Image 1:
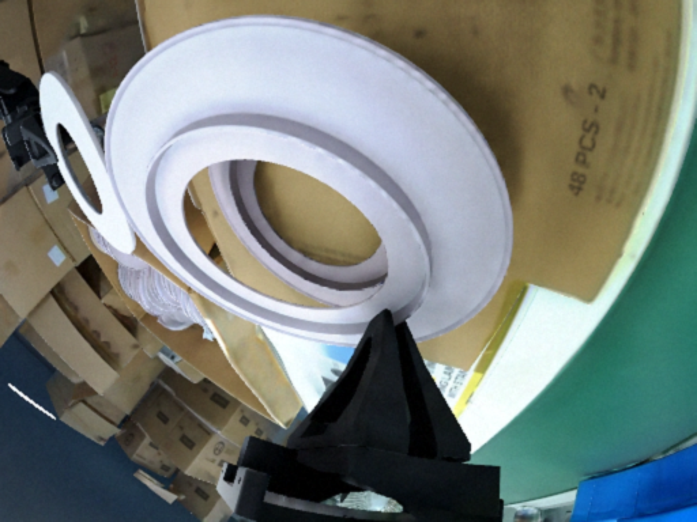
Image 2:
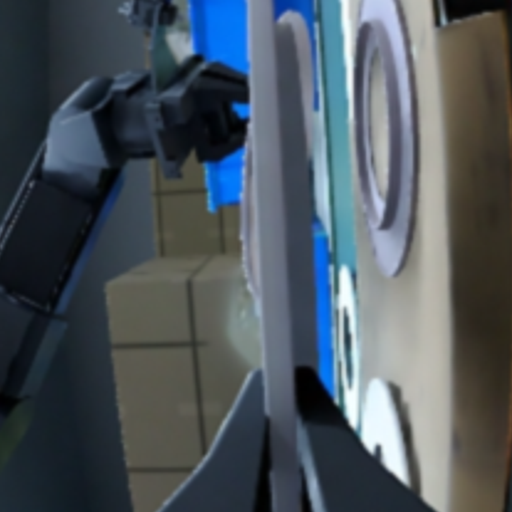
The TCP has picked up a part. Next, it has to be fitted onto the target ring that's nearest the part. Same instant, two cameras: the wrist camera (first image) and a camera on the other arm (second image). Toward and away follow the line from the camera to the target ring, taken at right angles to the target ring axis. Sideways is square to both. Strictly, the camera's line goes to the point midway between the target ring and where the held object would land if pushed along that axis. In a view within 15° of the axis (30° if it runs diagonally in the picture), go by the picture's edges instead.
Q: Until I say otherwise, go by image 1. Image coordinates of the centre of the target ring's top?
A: [305, 214]
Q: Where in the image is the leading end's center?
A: [278, 249]
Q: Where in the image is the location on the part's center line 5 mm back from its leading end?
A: [274, 257]
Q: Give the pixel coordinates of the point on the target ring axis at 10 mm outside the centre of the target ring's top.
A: [297, 222]
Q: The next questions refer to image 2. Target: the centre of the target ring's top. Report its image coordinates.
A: [368, 124]
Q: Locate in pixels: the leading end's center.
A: [288, 158]
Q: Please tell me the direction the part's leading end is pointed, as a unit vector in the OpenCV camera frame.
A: [0.97, 0.12, -0.19]
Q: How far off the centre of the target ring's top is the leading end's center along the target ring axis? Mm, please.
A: 53 mm
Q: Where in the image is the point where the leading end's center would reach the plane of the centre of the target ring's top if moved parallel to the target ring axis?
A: [365, 154]
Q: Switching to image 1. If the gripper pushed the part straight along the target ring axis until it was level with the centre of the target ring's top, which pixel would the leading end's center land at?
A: [332, 194]
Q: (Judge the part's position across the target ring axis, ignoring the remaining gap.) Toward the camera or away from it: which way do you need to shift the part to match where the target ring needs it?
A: Away
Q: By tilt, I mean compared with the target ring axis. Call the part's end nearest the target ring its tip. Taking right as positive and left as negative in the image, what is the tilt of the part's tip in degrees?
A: -15°
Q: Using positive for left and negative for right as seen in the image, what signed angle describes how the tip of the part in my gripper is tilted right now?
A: 15°
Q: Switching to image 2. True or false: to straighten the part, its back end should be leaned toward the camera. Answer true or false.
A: true
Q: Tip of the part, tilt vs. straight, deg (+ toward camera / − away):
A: 12°
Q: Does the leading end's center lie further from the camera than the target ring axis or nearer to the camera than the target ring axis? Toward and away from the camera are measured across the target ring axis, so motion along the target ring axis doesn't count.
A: Further
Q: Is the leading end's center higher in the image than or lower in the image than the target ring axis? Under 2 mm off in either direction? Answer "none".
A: Lower
